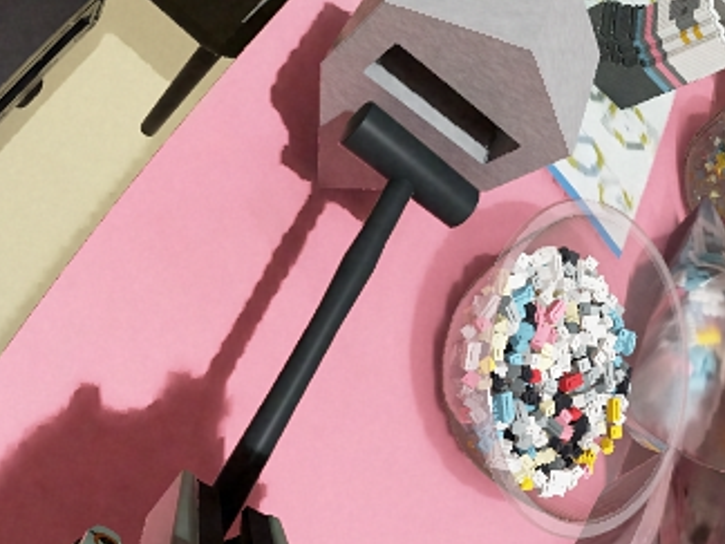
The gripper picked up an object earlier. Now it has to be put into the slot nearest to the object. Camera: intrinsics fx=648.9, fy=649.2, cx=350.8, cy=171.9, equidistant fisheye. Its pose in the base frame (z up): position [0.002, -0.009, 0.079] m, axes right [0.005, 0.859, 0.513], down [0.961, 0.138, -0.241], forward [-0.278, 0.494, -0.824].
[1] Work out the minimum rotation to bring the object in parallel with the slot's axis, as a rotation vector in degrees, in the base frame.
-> [-2, -4, 1]

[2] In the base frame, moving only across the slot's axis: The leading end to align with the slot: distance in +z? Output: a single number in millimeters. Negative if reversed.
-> 15.4

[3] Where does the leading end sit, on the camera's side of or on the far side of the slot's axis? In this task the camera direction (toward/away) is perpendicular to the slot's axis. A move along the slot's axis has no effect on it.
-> far side

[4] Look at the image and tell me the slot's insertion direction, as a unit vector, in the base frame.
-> [-0.87, 0.49, 0.00]

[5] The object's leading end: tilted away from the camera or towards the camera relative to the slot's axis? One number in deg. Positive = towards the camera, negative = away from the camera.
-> 4

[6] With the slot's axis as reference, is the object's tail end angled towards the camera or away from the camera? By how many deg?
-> away, 4°

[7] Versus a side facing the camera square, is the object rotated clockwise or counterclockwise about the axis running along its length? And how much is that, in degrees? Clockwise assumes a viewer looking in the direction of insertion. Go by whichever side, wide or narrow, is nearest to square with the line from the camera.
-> clockwise, 21°

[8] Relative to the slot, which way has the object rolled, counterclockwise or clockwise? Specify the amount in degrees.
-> clockwise, 1°

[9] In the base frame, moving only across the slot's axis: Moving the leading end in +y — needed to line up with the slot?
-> no

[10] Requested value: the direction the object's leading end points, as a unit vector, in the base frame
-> [-0.86, 0.50, 0.08]
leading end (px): [422, 146]
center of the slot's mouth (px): [442, 108]
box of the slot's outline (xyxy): [362, 42, 523, 165]
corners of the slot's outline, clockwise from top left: [362, 71], [396, 42], [523, 145], [482, 165]
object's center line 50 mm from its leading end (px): [358, 264]
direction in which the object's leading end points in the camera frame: [0.46, -0.78, 0.42]
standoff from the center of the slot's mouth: 6.7 mm
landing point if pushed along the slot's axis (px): [428, 132]
